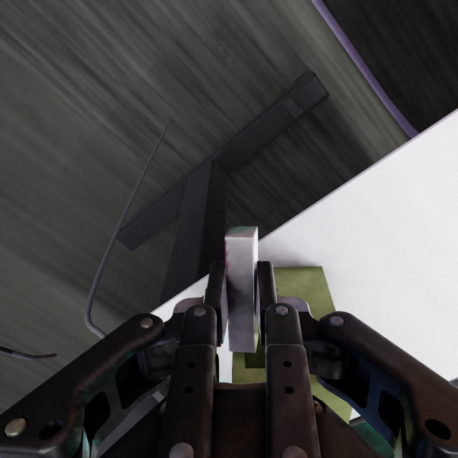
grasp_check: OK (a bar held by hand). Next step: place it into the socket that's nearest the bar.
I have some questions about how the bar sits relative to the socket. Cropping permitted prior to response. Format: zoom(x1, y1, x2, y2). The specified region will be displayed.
zoom(180, 220, 350, 390)
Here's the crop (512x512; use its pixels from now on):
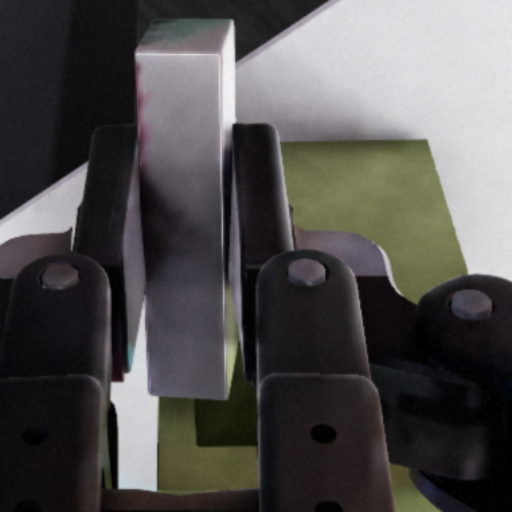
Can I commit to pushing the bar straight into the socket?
No. Swing the bar's back end 15.2° closer to the camera, pivoting on its leading end. Roll it 8.7° counterclockwise, as seen from its back end. Move the bar 8 mm right. Then guide it straight in.
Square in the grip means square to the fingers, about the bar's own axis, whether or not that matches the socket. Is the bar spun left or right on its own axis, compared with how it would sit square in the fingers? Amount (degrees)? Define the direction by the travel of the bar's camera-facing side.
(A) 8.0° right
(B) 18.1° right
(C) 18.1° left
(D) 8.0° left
D
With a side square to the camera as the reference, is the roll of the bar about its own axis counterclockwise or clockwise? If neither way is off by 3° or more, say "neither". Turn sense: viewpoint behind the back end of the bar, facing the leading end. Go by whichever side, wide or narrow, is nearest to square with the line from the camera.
clockwise
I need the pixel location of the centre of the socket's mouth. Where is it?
(244, 393)
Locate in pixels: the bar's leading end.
(194, 369)
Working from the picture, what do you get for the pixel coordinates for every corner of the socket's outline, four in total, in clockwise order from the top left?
(193, 346), (289, 345), (300, 445), (195, 447)
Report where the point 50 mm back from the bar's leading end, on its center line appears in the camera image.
(186, 85)
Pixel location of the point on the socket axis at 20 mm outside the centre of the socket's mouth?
(245, 309)
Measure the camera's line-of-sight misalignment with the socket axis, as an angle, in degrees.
39.3°
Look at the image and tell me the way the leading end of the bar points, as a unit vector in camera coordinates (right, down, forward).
[0.04, 0.95, 0.30]
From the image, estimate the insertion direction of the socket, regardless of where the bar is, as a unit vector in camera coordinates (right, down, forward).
[0.04, 0.84, 0.54]
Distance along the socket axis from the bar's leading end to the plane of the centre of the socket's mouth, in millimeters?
5 mm
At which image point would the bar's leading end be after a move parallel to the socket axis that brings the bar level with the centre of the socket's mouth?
(195, 390)
